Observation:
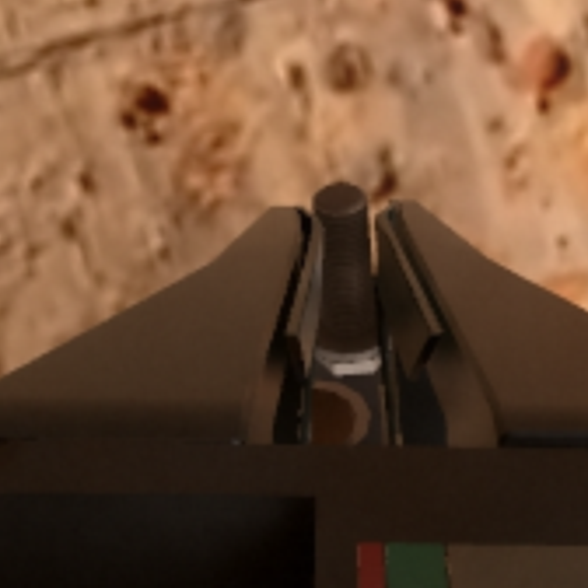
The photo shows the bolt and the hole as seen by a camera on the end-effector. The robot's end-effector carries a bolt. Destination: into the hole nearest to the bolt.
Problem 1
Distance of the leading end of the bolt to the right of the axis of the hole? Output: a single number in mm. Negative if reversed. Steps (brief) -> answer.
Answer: Leading end at (352, 354), hole at (297, 423)
Gap along the axis ≈ 8.0 mm
Pushed straight in, it lands at (359, 401)
Its miss has a component of 65.4 px to the right
Scale that way ≈ 7.23 px/mm
Offset = 65.4 / 7.23 = 9.0 mm
Answer: 9.0

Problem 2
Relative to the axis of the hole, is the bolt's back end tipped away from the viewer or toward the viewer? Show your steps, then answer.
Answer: If it were straight, the bolt would be seen about 56° from end-on
It's seen about 48° from end-on
Its back end leans 56 - 48 = 8° toward the viewer, so its leading end points away from the viewer
Answer: Toward

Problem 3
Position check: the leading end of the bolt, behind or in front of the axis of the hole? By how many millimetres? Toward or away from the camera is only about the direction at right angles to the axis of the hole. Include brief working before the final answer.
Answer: Leading end at (352, 354), hole at (297, 423)
Gap along the axis ≈ 8.0 mm
Pushed straight in, it lands at (359, 401)
Its miss has a component of 11.5 px away from the viewer
Scale that way ≈ 4.33 px/mm
Offset = 11.5 / 4.33 = 2.7 mm
Answer: Behind, 2.7 mm

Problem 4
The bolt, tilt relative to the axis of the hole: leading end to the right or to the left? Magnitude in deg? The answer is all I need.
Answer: Left, 3°
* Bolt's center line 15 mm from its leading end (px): (345, 268)
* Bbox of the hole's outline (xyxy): [238, 387, 355, 462]
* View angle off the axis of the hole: 53°
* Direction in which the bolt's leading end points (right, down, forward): [0.06, 0.75, 0.66]
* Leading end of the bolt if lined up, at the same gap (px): (288, 377)
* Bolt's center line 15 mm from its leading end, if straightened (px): (338, 260)
